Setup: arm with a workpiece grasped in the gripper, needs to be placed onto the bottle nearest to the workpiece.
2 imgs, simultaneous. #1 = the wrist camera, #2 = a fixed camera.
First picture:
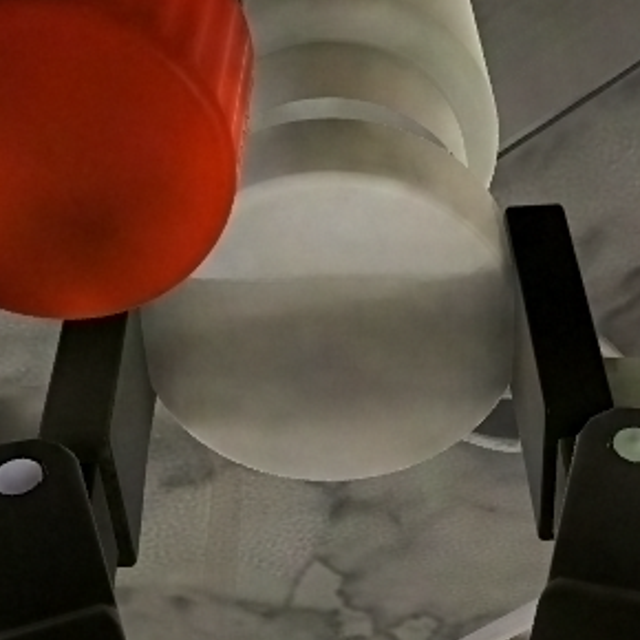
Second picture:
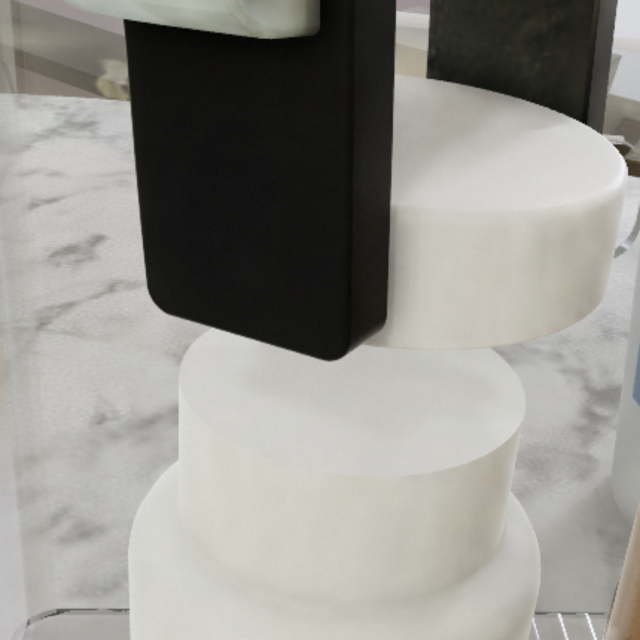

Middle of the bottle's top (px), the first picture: (331, 228)
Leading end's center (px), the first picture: (331, 277)
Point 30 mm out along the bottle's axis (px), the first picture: (333, 359)
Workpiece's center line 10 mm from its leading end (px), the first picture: (332, 324)
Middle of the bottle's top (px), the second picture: (357, 377)
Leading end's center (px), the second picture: (395, 251)
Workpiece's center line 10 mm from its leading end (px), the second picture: (404, 163)
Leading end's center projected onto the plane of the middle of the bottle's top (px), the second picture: (380, 386)
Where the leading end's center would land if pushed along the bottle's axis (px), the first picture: (330, 208)
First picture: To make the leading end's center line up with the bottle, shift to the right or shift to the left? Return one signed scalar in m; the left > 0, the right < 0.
-0.0001
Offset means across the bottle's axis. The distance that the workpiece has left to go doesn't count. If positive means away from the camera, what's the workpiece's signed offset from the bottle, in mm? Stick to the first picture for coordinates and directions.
-3.3 mm
